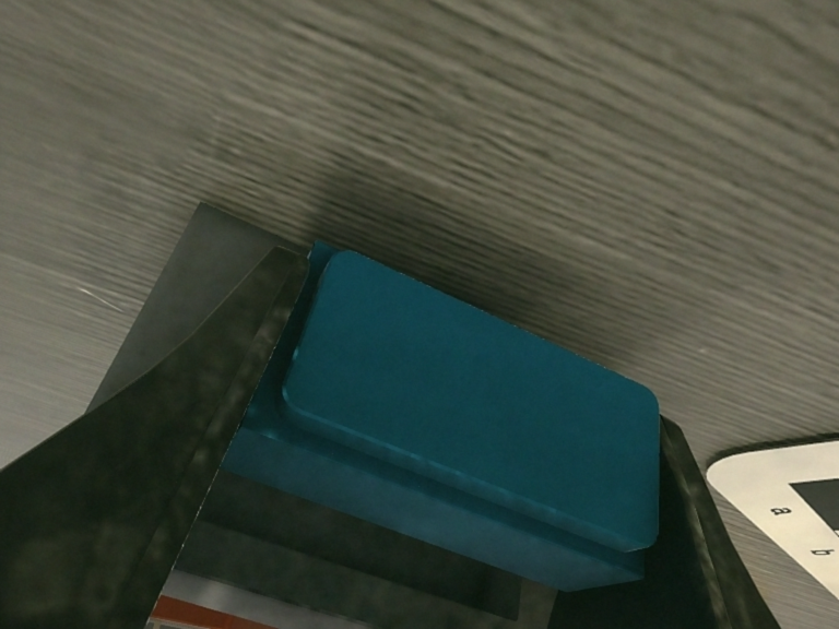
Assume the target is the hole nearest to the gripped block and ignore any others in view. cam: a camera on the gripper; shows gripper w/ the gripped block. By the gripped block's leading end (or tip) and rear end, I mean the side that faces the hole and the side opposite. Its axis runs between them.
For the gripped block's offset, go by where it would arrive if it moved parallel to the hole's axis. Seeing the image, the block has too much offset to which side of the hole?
The right
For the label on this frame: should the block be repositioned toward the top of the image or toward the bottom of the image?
Bottom
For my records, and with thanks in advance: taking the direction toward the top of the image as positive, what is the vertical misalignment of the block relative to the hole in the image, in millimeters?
+2 mm
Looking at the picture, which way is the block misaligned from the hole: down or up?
Up
